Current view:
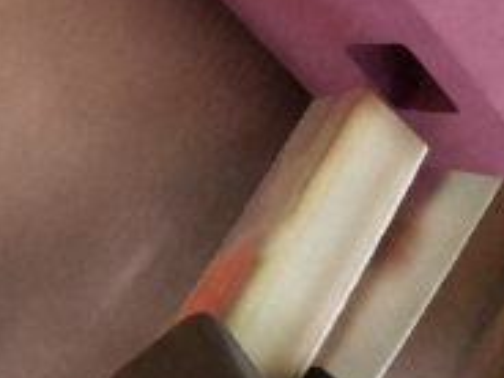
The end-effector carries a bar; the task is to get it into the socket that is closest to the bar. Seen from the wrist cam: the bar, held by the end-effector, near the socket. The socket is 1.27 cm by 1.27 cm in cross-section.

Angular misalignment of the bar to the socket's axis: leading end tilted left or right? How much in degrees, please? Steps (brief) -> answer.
Leading end at [369, 125]
30 mm back along its center line: [247, 333]
If it were straight, that would be at [229, 326]
The difference has a component of 17.7 px right
At about 8.87 px/mm, that's 17.7 / 8.87 = 2.0 mm
Its rear end leans asin(2.0 / 30) = 4° that way, so its leading end points left
So: Left, 4°
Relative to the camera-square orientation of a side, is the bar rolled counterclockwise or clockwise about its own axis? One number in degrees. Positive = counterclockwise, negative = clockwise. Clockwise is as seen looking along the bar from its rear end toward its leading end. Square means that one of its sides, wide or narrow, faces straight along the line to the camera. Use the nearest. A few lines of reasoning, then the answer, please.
Across its leading end, its midline runs from [336, 94] to [400, 155]
Square to the camera, that would run from [327, 101] to [411, 149]
So it's rolled about 28° clockwise
So: -28
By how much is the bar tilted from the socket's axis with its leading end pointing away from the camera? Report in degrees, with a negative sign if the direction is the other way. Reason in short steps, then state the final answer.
If it were straight, the bar would be seen about 69° from end-on
It's seen about 62° from end-on
Its rear end leans 69 - 62 = 7° closer to the camera, so its leading end points farther from the camera
So: +7
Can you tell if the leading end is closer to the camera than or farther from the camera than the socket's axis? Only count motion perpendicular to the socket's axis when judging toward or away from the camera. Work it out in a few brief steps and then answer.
Leading end at [369, 125], socket at [400, 78]
Gap along the axis ≈ 6.4 mm
Pushed straight in, it lands at [395, 86]
Its miss has a component of 8.7 px farther from the camera
Scale that way ≈ 3.3 px/mm
Offset = 8.7 / 3.3 = 2.6 mm
So: Farther
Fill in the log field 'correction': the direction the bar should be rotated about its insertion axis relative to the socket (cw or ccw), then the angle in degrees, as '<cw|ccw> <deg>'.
cw 7
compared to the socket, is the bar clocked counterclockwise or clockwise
counterclockwise
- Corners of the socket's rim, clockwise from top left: [338, 44], [404, 43], [463, 114], [395, 109]
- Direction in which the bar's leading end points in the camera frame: [0.49, -0.76, 0.43]
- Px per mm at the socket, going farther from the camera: 3.4
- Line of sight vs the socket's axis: 65°
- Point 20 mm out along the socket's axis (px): [310, 209]
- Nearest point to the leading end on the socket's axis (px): [373, 118]
